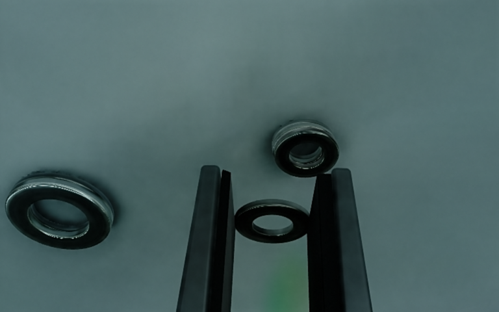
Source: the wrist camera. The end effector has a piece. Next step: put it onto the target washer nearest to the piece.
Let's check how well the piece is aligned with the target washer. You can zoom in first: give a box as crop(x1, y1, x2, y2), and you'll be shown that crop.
crop(180, 50, 400, 270)
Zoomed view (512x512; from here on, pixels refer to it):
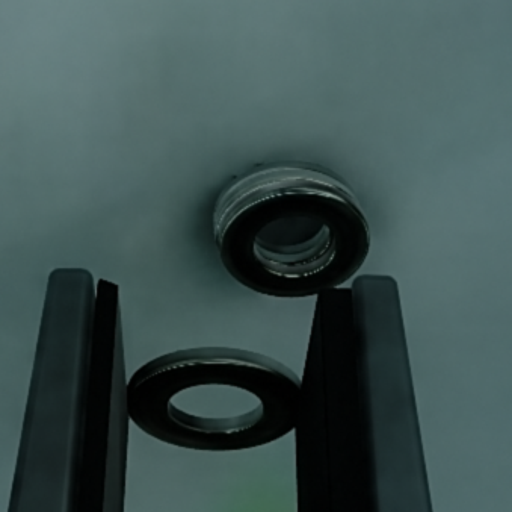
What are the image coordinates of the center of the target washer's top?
[294, 247]
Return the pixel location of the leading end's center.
[215, 394]
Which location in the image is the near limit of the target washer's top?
[293, 189]
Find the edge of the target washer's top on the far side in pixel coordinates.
[294, 300]
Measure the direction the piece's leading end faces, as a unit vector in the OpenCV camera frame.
[0.04, -0.79, 0.61]
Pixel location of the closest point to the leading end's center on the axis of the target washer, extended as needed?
[307, 416]
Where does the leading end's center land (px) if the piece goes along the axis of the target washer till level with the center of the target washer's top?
[214, 225]
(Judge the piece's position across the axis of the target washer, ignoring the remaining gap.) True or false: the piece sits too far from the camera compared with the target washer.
False
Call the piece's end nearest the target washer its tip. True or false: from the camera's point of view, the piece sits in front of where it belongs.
True
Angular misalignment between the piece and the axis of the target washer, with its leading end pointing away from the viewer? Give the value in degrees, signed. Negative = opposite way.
-9
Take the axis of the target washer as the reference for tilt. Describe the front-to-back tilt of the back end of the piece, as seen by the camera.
Leaning away from the camera
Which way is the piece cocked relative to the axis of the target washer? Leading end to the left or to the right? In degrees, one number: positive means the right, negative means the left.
1
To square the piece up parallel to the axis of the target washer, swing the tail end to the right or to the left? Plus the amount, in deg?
1° right
